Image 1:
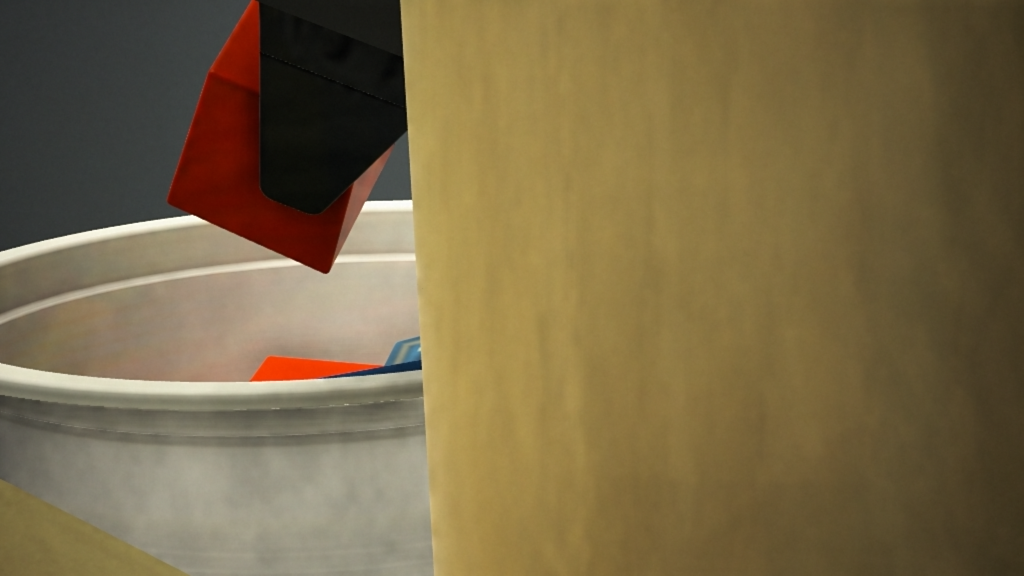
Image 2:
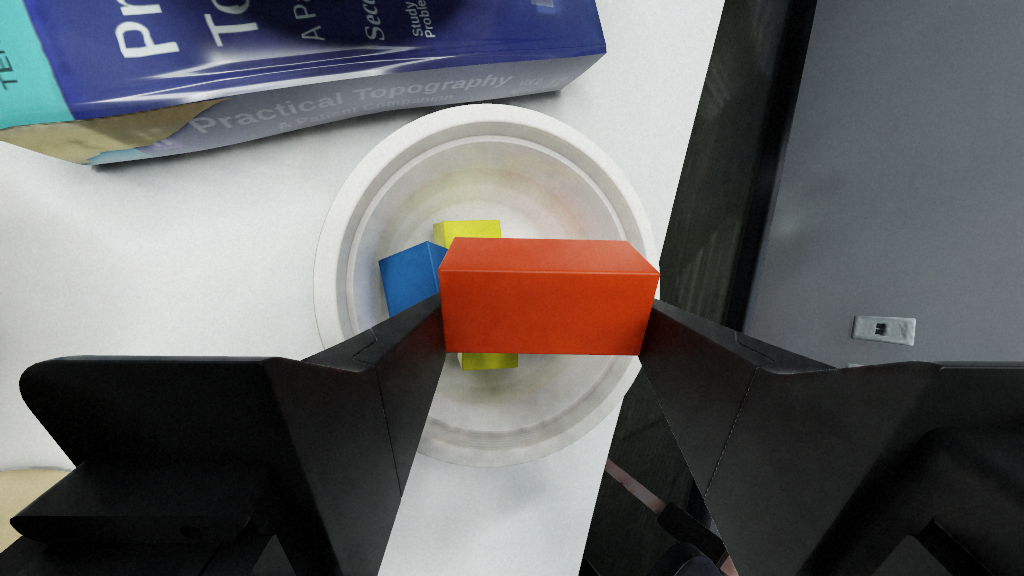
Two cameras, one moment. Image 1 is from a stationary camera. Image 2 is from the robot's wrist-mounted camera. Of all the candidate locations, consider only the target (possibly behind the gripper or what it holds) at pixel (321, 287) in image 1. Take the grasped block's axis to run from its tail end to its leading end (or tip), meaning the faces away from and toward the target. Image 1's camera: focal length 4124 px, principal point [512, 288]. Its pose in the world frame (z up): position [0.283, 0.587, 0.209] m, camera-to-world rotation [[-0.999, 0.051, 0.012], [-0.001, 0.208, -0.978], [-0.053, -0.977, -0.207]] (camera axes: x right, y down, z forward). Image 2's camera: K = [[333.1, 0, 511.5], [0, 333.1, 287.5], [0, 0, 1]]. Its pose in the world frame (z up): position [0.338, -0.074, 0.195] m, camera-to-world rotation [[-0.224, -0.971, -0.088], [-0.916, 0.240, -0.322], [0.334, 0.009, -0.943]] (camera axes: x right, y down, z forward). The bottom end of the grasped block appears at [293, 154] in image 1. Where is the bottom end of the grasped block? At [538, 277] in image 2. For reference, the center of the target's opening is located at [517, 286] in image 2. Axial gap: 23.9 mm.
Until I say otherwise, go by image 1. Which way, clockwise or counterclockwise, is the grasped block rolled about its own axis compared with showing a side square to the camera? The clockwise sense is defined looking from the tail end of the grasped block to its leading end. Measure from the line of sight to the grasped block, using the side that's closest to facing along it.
Clockwise
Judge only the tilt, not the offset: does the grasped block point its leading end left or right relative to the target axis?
Left
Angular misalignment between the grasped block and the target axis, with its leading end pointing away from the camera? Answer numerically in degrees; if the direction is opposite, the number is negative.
27
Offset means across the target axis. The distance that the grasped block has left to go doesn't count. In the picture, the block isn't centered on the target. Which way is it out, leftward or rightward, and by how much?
Leftward, 3.4 mm
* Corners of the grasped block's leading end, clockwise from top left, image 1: [261, 40], [413, 108], [327, 277], [163, 204]
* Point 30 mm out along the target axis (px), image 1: [310, 119]
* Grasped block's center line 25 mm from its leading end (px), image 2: [544, 315]
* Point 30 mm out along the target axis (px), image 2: [547, 286]
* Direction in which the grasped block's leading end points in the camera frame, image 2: [0.00, -0.48, 0.88]
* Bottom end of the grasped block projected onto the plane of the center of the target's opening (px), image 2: [515, 278]
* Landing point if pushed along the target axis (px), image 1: [301, 288]
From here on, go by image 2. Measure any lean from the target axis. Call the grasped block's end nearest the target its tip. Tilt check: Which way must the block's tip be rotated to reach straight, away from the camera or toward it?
The tip must be rotated 20° toward the camera.
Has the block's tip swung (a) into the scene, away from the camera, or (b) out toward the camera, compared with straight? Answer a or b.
a
